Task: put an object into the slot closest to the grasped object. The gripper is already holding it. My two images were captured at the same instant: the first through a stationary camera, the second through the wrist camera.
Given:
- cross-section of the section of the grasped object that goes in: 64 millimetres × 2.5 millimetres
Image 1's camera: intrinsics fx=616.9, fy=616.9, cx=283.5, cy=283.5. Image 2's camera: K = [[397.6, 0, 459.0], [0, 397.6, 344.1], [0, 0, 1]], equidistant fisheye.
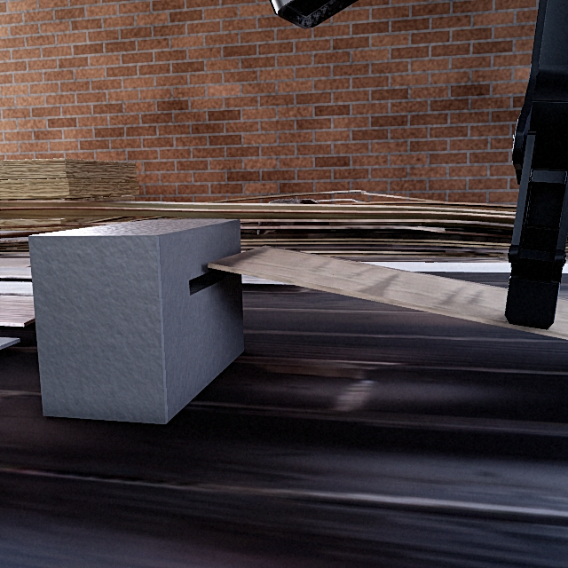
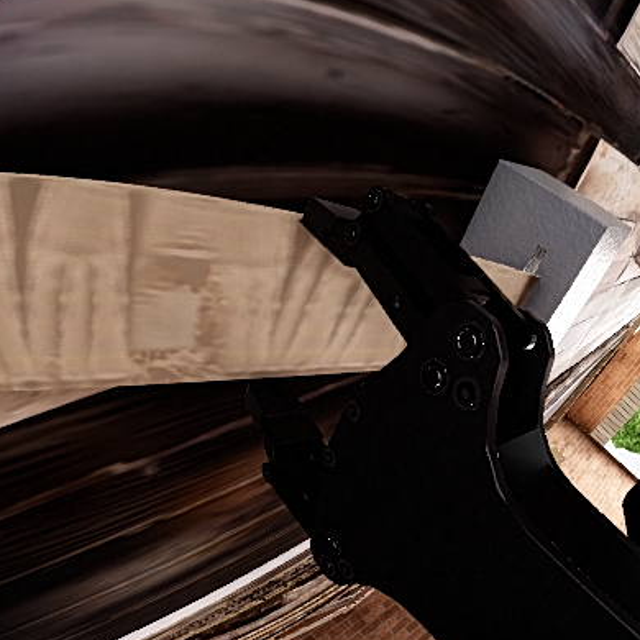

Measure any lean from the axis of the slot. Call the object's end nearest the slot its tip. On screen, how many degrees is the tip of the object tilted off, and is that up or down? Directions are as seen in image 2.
13°, down
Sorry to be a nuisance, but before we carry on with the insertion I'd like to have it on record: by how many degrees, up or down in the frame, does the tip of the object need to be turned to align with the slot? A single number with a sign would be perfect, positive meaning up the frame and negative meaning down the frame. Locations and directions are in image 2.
+13°
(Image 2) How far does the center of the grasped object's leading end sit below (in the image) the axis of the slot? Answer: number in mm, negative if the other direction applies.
+15
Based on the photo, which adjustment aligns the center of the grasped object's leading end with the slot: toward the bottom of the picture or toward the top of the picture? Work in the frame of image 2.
Up
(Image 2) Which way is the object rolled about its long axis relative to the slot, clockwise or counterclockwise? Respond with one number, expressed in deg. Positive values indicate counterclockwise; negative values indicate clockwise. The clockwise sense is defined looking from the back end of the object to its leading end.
+3
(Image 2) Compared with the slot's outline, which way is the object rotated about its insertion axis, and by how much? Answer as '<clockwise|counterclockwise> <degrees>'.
counterclockwise 3
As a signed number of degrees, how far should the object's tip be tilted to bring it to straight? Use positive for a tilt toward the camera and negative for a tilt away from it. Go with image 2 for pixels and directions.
+4°
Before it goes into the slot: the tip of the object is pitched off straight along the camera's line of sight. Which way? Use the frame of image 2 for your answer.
Away from the lens
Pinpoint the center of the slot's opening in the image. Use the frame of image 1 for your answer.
[213, 277]
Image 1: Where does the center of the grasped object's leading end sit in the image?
[239, 255]
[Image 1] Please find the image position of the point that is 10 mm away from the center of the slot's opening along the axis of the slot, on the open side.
[231, 277]
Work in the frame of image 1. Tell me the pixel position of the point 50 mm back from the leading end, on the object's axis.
[326, 271]
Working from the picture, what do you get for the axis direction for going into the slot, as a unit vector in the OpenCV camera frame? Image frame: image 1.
[-0.98, -0.02, 0.22]
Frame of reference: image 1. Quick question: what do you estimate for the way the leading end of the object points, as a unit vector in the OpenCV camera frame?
[-0.91, -0.18, 0.38]
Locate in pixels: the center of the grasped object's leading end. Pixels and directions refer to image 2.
[512, 320]
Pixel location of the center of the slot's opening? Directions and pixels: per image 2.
[516, 293]
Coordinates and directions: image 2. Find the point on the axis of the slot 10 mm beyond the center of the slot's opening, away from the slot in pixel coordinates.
[508, 295]
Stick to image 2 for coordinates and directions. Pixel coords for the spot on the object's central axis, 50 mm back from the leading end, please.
[462, 316]
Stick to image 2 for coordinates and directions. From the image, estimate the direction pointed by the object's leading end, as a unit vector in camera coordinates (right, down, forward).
[0.61, -0.01, 0.79]
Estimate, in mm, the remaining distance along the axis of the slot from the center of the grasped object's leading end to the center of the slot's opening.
11 mm
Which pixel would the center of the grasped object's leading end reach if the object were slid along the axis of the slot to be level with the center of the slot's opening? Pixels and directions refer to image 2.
[520, 317]
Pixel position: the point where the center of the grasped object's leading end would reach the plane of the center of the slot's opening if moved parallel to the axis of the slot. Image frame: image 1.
[219, 255]
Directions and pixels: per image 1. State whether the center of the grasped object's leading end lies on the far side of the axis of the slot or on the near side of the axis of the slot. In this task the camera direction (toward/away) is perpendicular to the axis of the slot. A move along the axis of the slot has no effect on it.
Far side
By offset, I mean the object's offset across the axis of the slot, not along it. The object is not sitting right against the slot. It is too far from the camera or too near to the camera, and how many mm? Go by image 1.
Too far from the camera, by 10 mm.
